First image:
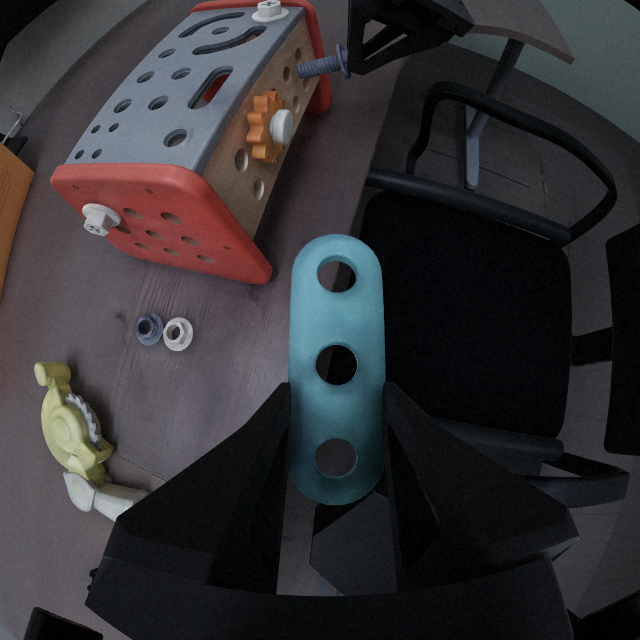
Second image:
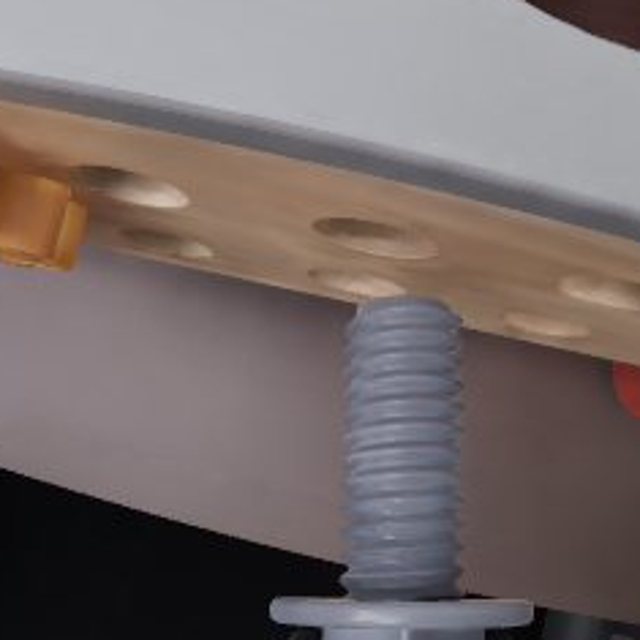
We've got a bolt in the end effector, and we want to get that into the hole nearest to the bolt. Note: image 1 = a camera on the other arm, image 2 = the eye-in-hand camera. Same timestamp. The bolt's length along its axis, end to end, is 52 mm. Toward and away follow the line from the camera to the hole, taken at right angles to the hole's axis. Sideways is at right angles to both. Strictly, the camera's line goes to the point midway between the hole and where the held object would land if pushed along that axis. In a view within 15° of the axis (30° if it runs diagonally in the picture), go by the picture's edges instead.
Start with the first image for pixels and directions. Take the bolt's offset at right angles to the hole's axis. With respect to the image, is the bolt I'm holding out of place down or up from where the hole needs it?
up
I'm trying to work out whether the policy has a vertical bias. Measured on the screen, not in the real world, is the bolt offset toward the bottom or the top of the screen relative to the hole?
Top
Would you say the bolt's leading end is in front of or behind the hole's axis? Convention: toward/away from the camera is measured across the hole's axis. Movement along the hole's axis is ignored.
behind
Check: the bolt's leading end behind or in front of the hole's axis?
behind
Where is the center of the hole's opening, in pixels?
(287, 75)
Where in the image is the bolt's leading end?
(298, 71)
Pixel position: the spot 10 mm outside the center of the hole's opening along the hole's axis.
(298, 74)
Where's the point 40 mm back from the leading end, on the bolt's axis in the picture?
(343, 60)
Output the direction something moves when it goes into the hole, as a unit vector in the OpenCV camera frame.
[-0.95, -0.19, 0.23]
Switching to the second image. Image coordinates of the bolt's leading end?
(408, 310)
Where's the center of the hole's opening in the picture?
(374, 238)
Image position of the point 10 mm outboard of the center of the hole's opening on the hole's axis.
(359, 309)
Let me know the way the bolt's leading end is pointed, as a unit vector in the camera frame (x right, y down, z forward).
[0.01, -0.95, 0.30]
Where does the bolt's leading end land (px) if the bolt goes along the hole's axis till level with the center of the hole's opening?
(420, 250)
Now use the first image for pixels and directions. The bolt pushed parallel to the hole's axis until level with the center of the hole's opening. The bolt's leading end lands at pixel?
(289, 72)
